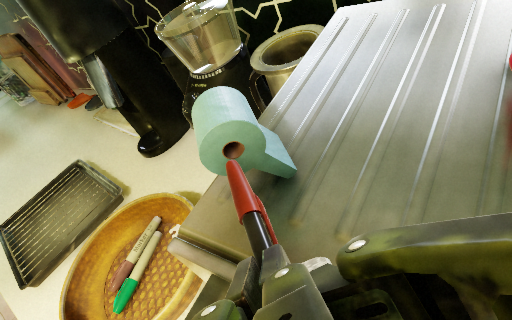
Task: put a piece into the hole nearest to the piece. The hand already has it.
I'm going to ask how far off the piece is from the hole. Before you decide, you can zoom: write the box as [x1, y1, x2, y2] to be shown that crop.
[170, 120, 280, 230]
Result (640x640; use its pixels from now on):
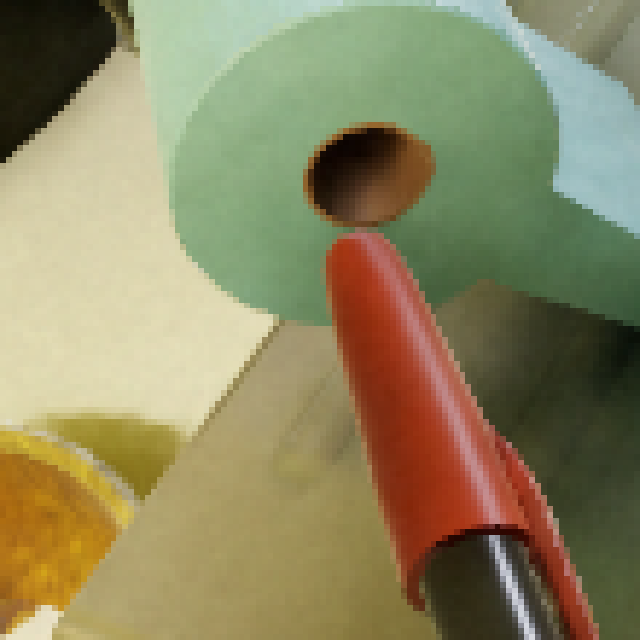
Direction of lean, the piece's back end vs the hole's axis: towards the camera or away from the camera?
away
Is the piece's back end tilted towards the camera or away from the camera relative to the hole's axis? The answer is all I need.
away
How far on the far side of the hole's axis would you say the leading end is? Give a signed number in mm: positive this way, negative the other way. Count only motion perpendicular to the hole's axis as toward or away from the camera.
-1.6
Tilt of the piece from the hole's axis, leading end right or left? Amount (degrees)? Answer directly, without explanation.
2 degrees left
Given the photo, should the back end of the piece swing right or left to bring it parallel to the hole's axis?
left
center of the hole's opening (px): [369, 175]
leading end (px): [357, 255]
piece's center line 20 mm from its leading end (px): [414, 413]
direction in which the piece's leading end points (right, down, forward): [-0.29, -0.65, 0.70]
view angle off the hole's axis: 38 degrees
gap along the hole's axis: 12.8 mm
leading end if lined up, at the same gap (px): [396, 256]
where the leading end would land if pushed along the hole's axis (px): [332, 173]
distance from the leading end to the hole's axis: 3.7 mm
